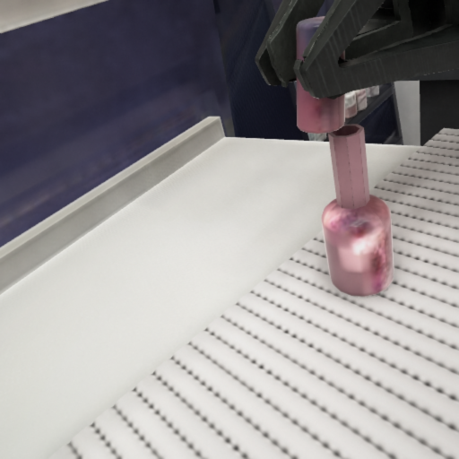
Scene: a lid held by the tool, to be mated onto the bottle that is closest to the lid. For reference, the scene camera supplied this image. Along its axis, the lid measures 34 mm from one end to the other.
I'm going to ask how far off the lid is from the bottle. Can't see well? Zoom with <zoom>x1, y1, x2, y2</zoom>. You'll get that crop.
<zoom>200, 0, 420, 220</zoom>
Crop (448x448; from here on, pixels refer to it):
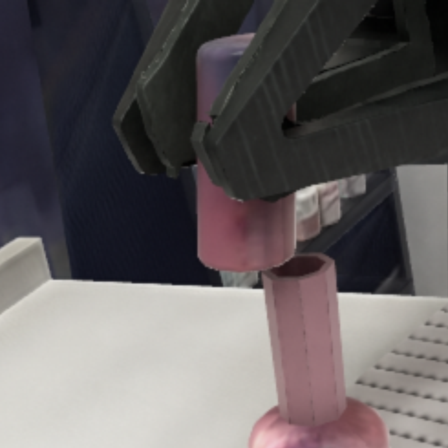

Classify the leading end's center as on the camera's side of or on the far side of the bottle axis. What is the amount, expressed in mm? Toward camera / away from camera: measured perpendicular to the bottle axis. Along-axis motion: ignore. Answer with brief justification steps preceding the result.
Leading end at x=246, y=256, bottle at x=297, y=266
Gap along the axis ≈ 5.5 mm
Pushed straight on, it lands at x=250, y=286
Its miss has a component of 11.9 px towards the camera
Scale that way ≈ 2.21 px/mm
Offset = 11.9 / 2.21 = 5.4 mm
So: 5.4 mm to the camera's side

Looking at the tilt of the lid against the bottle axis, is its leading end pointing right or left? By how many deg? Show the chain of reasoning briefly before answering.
Leading end at x=246, y=256
30 mm back along its center line: x=246, y=66
If it were straight, that would be at x=221, y=70
The difference has a component of 25.1 px right
At about 6.81 px/mm, that's 25.1 / 6.81 = 3.7 mm
Its upper end leans asin(3.7 / 30) = 7° that way, so its leading end points left
So: 7° left

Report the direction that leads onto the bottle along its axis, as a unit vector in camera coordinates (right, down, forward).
[0.24, 0.82, 0.52]

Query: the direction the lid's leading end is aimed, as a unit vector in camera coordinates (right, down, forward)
[0.12, 0.83, 0.54]

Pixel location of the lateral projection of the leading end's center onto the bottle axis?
x=294, y=236
